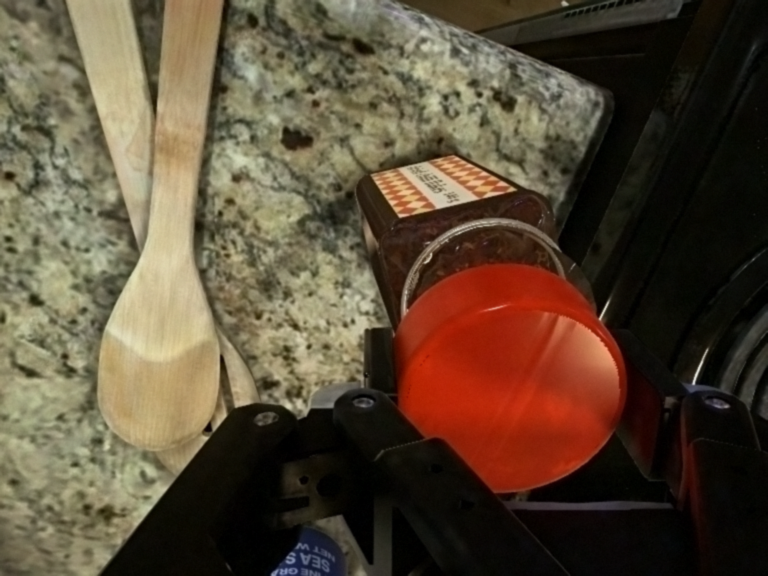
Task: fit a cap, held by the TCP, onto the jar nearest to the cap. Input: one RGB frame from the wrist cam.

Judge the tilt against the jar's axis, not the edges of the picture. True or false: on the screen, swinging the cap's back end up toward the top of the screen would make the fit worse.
False
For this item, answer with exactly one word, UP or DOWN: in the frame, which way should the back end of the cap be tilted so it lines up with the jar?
UP
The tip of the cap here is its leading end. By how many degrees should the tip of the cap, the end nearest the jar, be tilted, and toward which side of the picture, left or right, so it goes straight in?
5° to the left
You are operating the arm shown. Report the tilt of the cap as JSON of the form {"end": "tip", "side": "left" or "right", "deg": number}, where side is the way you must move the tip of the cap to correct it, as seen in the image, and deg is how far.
{"end": "tip", "side": "left", "deg": 5}
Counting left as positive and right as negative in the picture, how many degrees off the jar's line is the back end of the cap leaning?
5°
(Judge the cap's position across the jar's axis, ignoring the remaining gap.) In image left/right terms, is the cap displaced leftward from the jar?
Yes
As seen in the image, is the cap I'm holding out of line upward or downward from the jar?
downward
